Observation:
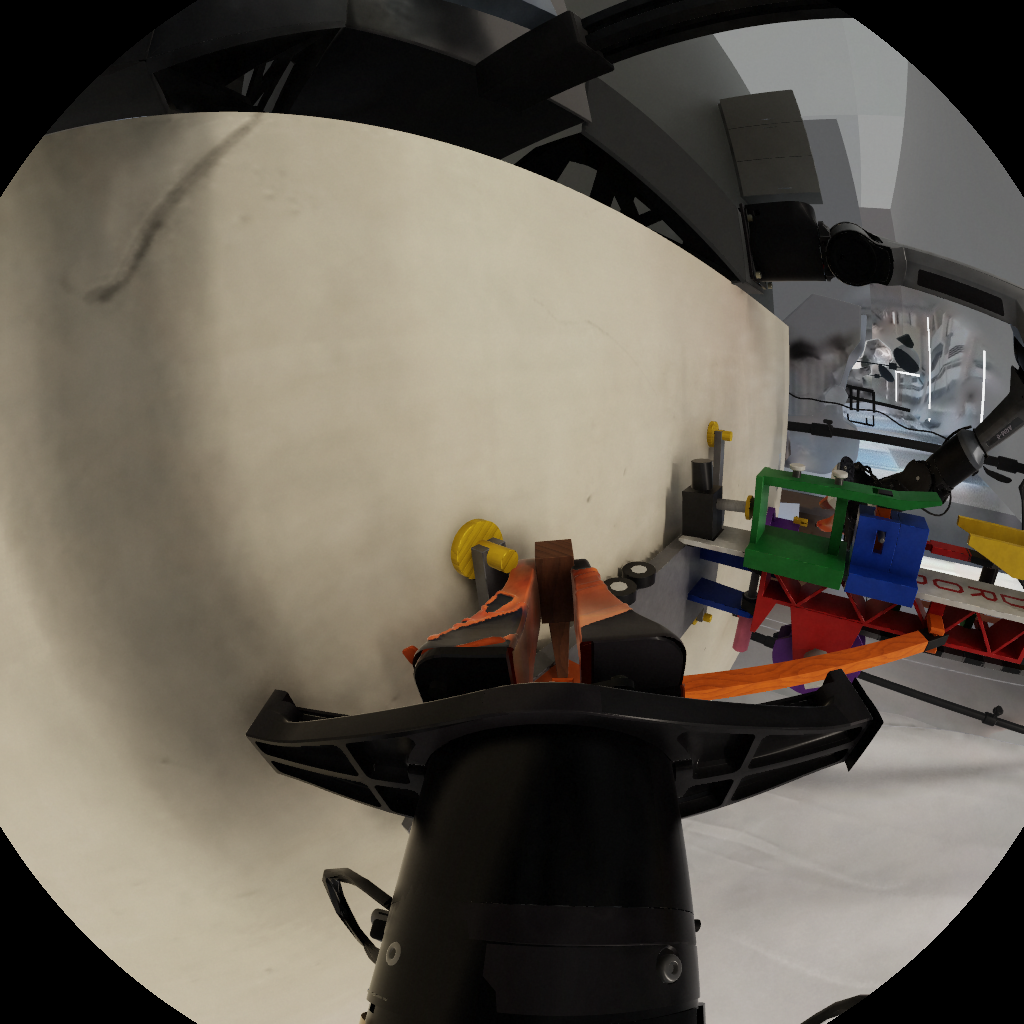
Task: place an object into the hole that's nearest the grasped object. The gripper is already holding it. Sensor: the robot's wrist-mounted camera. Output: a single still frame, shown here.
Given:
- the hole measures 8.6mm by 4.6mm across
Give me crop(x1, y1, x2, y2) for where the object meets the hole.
crop(510, 600, 610, 700)
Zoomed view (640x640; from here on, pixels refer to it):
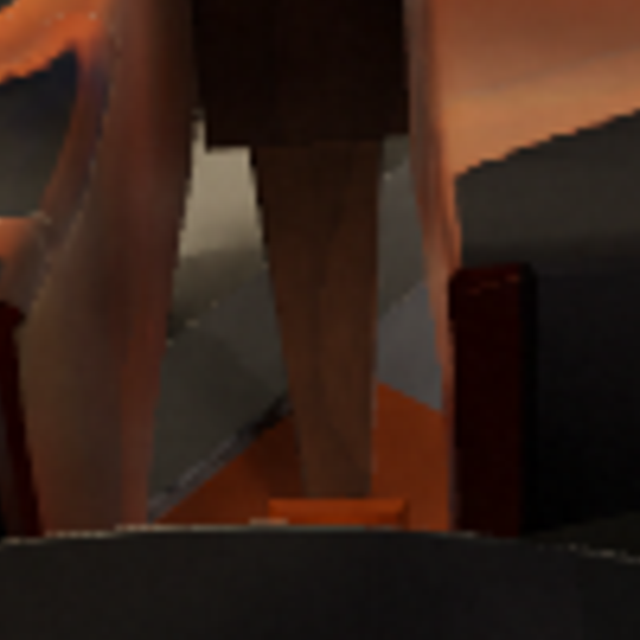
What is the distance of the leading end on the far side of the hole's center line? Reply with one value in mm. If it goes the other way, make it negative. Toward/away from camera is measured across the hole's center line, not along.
4.1
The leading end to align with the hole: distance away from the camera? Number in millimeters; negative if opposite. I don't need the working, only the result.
-4.1
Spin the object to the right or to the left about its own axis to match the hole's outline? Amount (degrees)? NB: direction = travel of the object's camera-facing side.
Hard to tell from this view: somewhere between 14° left and 15° right. A closer look or another angle would help.
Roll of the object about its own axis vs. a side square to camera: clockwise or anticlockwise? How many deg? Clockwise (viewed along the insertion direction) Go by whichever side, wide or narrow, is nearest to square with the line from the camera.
Unclear from this view: somewhere between 11° clockwise and 18° anticlockwise. A closer look or another angle would help.
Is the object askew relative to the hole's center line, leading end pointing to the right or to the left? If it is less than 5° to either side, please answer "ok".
ok
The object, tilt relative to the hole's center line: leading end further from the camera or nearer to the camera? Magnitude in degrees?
Further, 7°
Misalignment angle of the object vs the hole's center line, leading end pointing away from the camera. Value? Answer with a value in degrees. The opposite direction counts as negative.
7
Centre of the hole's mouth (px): (339, 528)
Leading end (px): (337, 479)
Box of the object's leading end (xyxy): [303, 456, 372, 502]
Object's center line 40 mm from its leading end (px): (311, 84)
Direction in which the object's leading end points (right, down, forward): [0.12, 0.88, 0.45]
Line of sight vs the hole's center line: 46°
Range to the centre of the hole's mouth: 20.0 cm
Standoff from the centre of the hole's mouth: 1.2 mm
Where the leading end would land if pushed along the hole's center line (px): (338, 490)
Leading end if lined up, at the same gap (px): (338, 516)
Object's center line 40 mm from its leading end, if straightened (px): (312, 40)
